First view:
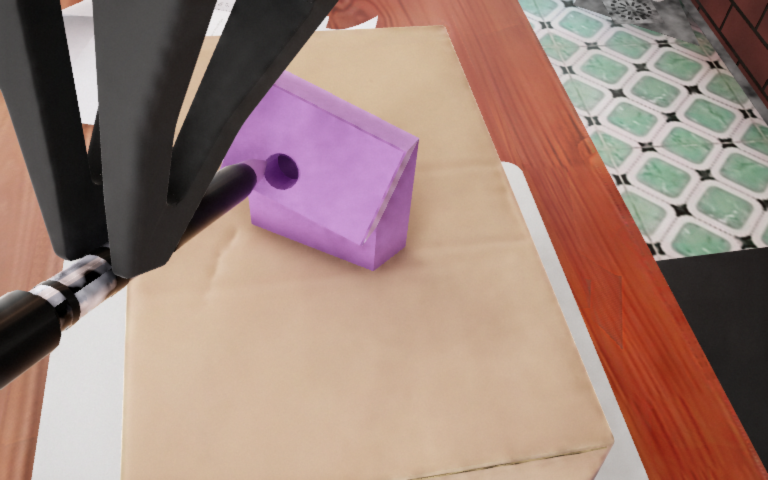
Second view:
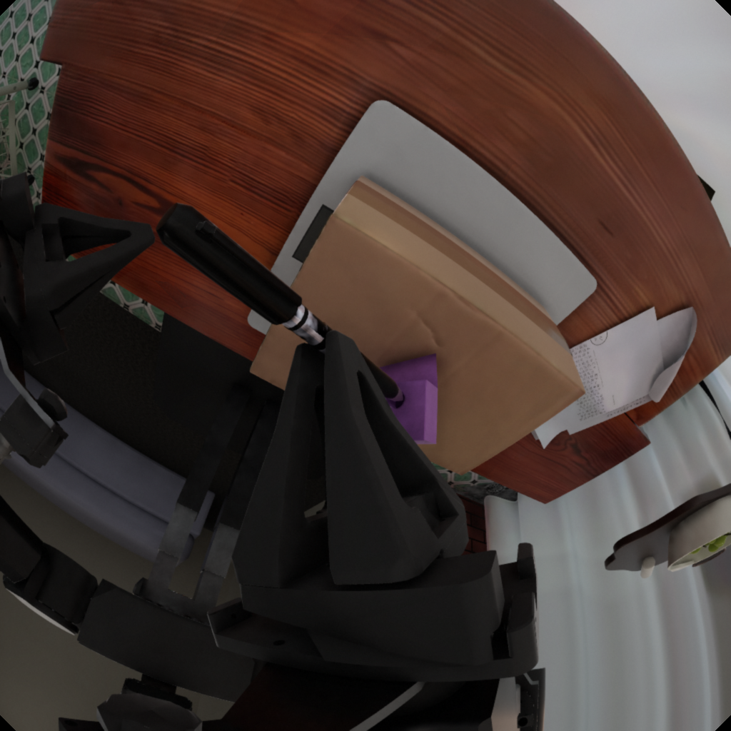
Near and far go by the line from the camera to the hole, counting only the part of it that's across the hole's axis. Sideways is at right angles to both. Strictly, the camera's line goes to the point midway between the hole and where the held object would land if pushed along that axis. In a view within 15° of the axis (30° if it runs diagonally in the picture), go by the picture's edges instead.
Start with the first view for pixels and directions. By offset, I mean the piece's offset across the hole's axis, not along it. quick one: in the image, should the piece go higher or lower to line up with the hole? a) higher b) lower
b

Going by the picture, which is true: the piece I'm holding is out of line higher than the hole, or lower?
higher

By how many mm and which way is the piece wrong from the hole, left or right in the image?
3.9 mm left

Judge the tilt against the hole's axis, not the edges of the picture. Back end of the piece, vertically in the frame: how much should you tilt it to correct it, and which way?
3°, up

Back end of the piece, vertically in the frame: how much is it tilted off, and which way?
3°, down

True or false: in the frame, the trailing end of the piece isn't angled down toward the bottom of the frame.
False

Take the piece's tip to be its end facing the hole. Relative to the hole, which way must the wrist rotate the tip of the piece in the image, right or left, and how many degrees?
Left, 3 degrees

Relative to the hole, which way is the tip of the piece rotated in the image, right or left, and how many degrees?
Right, 3 degrees

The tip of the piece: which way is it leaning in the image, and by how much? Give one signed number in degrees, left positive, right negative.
-3°
